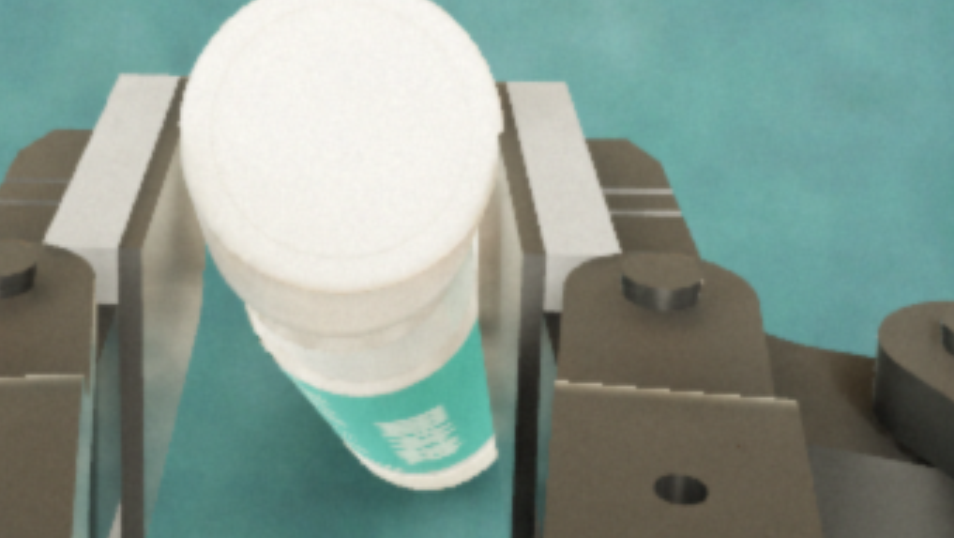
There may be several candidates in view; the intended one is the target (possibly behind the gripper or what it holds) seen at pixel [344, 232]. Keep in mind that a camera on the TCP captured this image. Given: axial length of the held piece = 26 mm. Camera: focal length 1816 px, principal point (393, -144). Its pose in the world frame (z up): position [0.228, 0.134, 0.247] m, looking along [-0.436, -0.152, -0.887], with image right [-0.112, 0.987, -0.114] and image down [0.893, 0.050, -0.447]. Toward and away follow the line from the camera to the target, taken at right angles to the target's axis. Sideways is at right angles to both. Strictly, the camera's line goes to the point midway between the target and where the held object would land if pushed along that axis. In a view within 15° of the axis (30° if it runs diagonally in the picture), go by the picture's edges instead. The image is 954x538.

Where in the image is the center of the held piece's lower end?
(339, 195)

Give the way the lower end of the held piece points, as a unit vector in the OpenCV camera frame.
[-0.03, 0.38, 0.93]

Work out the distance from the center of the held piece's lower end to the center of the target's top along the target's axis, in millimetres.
5.0

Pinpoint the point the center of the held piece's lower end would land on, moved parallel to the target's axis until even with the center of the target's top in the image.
(347, 211)

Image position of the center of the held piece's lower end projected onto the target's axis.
(337, 217)

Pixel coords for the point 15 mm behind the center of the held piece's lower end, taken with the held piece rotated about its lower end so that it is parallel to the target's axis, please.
(314, 145)

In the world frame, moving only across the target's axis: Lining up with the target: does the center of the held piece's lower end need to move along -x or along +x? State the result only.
+x

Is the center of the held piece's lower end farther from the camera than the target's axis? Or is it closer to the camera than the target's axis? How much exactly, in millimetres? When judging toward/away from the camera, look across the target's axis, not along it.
1.6 mm farther

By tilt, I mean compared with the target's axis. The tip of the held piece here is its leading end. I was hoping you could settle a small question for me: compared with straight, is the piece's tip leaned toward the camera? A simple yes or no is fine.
No

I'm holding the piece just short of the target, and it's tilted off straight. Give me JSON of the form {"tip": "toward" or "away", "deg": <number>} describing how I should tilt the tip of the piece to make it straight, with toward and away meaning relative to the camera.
{"tip": "toward", "deg": 7.9}

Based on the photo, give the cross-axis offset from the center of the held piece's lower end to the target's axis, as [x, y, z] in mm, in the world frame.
[2.0, 0.0, 0.0]

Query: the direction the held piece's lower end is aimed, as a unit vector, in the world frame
[-0.06, -0.16, -0.99]

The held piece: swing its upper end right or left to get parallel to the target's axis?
Left

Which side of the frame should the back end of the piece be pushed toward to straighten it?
Left
